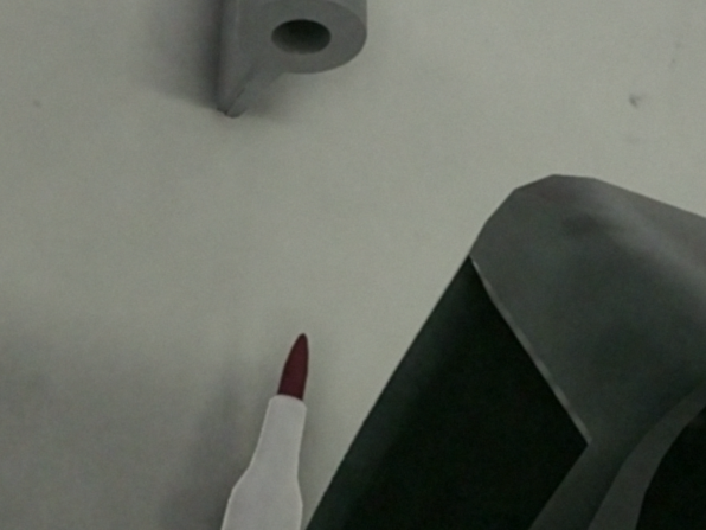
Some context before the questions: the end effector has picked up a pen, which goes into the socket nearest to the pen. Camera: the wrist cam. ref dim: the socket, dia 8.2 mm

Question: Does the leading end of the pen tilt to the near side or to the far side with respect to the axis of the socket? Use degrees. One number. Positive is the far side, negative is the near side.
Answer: 0
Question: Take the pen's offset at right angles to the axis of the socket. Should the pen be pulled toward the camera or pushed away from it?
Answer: pulled
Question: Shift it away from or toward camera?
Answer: Toward
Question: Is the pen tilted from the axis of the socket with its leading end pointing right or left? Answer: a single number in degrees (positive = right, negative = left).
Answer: 11
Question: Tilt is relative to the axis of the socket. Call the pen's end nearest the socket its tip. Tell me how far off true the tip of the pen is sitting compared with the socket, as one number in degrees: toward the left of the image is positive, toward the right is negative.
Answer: -11°
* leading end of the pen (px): (303, 333)
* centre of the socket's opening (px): (301, 37)
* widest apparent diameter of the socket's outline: 60 px
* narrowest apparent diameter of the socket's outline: 35 px
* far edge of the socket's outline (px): (301, 54)
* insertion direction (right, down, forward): [0.05, -0.87, 0.49]
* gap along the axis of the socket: 39.0 mm
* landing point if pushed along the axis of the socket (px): (307, 78)
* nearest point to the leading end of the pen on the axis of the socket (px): (296, 302)
